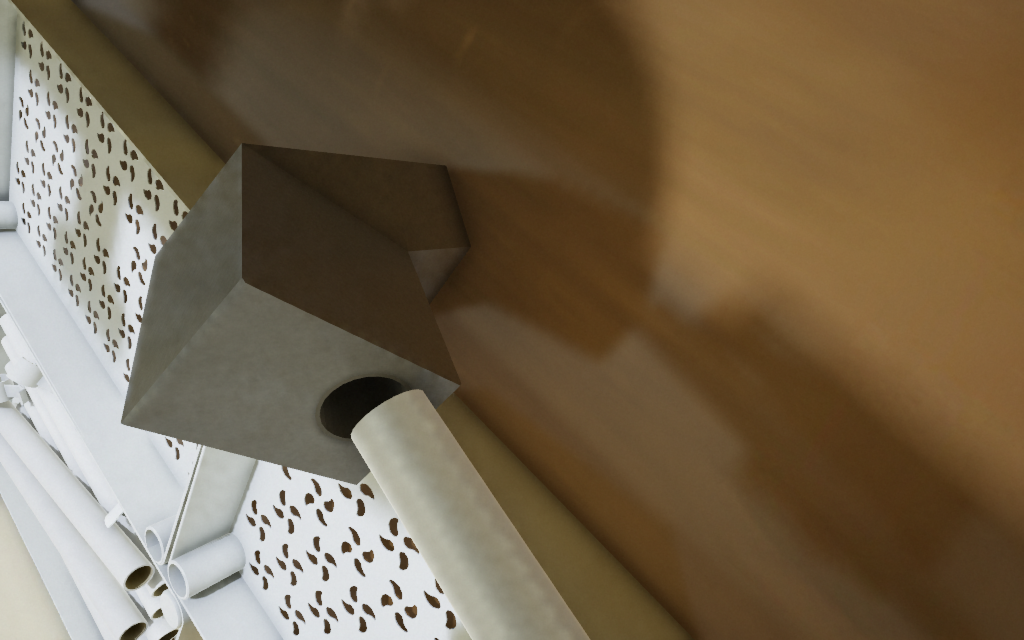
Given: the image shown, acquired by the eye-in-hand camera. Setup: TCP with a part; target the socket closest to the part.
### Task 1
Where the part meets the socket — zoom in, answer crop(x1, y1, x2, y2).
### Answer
crop(120, 190, 570, 640)
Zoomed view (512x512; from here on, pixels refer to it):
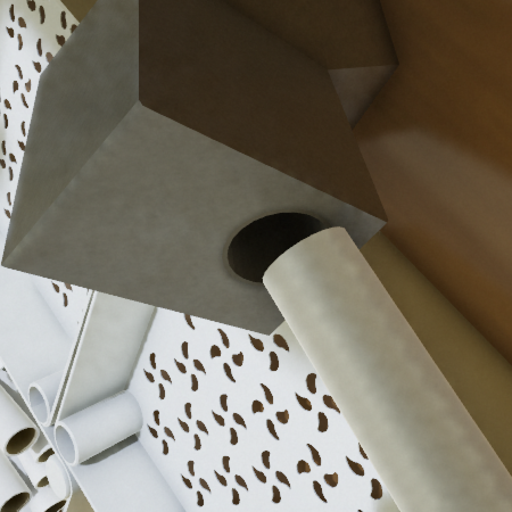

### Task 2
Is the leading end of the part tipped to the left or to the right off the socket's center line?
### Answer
left
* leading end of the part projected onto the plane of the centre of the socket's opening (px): (300, 237)
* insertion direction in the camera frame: [-0.35, -0.61, 0.71]
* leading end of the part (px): (305, 256)
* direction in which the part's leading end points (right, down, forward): [-0.58, -0.75, 0.32]

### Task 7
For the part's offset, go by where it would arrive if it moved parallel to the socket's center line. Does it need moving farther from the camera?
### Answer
Yes.

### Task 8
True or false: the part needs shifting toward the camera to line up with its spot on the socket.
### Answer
False

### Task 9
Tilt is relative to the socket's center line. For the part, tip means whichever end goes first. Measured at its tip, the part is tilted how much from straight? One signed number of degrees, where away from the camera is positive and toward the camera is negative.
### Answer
-22°

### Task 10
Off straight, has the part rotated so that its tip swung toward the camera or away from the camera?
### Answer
Toward the camera
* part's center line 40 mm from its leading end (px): (431, 454)
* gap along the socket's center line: 4.8 mm
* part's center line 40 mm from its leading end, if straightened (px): (360, 470)
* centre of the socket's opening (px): (280, 249)
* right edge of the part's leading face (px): (346, 232)
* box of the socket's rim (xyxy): [227, 212, 330, 283]
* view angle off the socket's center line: 48°
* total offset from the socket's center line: 4.5 mm
